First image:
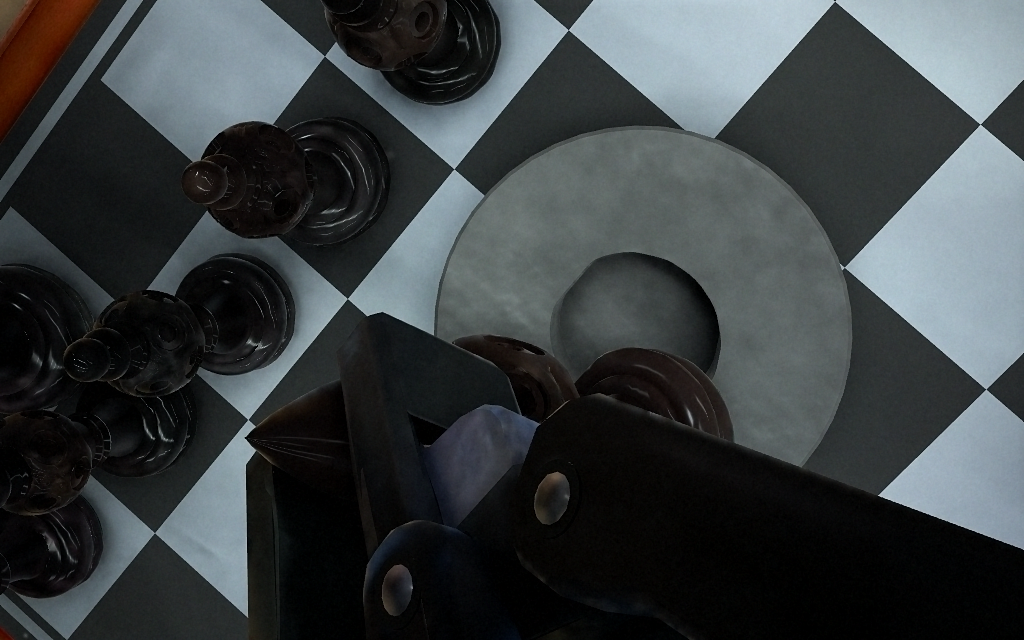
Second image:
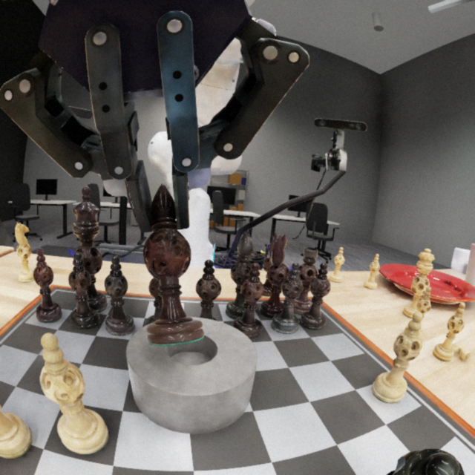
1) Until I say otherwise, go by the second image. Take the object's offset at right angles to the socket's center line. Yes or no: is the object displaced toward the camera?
Yes
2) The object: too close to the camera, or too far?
Too close
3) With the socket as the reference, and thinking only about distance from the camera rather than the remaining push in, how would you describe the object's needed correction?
Further from the camera
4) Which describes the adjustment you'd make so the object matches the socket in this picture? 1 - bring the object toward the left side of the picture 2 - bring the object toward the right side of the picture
2
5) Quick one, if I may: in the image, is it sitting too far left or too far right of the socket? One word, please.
left
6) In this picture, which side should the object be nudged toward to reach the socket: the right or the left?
It should be nudged toward the right.
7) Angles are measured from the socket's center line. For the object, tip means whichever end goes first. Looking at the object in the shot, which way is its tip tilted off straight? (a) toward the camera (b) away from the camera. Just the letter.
a
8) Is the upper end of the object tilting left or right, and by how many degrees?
Left, 8.7 degrees
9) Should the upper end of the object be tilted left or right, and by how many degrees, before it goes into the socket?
Right, 8.7 degrees
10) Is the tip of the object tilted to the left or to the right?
The tip is tilted to the right.
